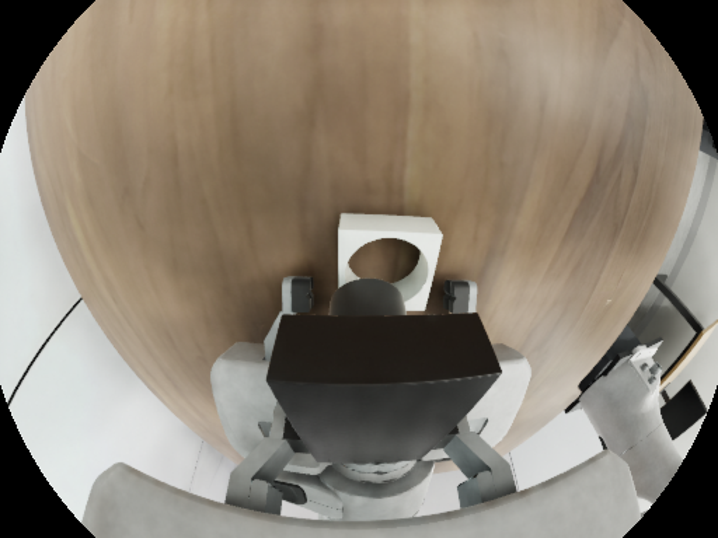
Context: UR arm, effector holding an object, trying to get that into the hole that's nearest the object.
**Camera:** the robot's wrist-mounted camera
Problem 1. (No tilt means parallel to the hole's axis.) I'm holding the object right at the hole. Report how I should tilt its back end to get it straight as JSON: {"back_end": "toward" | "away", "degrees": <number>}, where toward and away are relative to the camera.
{"back_end": "toward", "degrees": 3}
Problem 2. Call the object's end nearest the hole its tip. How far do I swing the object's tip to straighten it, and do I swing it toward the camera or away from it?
3°, away from the camera
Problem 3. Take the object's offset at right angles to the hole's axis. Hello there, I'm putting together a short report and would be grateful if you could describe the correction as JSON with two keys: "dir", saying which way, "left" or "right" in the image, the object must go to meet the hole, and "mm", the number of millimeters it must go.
{"dir": "right", "mm": 11.2}
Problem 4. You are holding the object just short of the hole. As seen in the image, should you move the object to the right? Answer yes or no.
Yes
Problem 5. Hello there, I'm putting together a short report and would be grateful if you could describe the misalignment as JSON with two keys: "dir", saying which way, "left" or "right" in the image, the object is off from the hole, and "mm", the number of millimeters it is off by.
{"dir": "left", "mm": 11.2}
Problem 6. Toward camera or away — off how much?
10.3 mm away from the camera.
